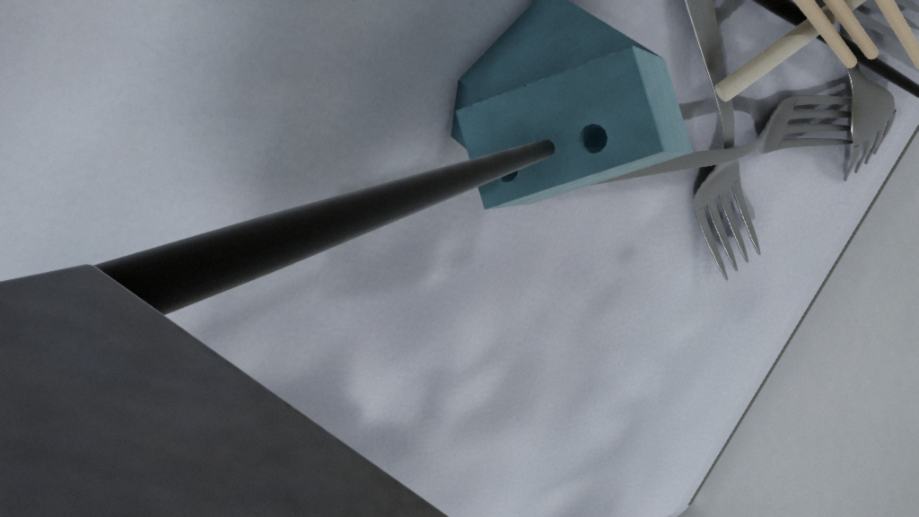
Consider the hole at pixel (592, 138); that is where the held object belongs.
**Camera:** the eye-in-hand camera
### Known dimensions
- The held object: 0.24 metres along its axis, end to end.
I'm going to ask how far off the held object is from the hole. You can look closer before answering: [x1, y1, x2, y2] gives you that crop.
[470, 50, 630, 210]
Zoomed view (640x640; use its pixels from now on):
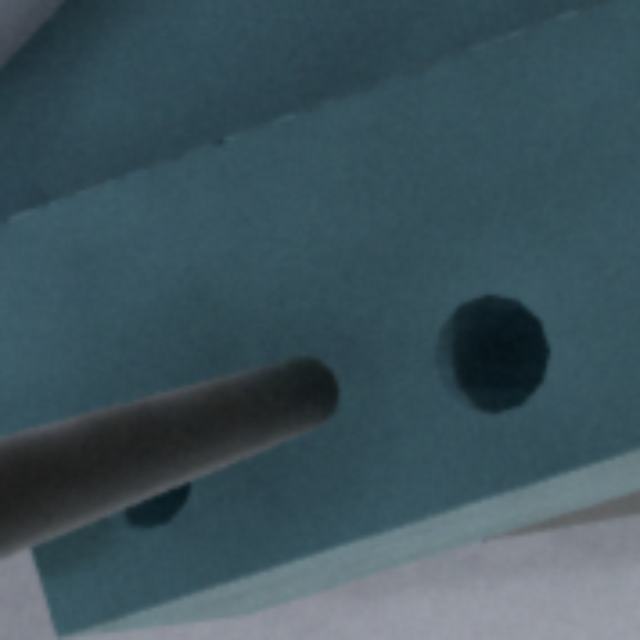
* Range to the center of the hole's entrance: 27.5 cm
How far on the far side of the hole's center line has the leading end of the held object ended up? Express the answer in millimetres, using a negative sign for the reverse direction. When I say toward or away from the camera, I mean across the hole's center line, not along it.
8
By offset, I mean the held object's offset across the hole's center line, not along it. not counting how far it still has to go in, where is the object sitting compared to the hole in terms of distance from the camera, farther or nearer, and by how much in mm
farther, 8 mm
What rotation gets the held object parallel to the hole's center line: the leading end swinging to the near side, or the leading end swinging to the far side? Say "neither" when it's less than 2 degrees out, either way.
Near side
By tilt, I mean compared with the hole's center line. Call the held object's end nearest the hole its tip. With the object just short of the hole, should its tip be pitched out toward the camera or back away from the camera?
Out toward the camera
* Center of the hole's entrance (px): [491, 354]
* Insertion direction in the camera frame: [0.37, -0.08, 0.92]
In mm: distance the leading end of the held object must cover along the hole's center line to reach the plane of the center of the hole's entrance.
Unclear when looking along the axis: probably 1 to 29 mm. A side view would help.
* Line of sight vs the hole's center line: 15 degrees
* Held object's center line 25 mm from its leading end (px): [193, 431]
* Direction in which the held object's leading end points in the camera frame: [0.32, -0.18, 0.93]
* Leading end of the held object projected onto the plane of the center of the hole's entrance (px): [358, 393]
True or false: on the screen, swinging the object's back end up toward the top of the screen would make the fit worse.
False
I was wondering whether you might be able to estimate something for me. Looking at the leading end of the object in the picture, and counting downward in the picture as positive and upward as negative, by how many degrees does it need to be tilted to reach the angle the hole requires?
+5°
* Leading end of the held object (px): [306, 392]
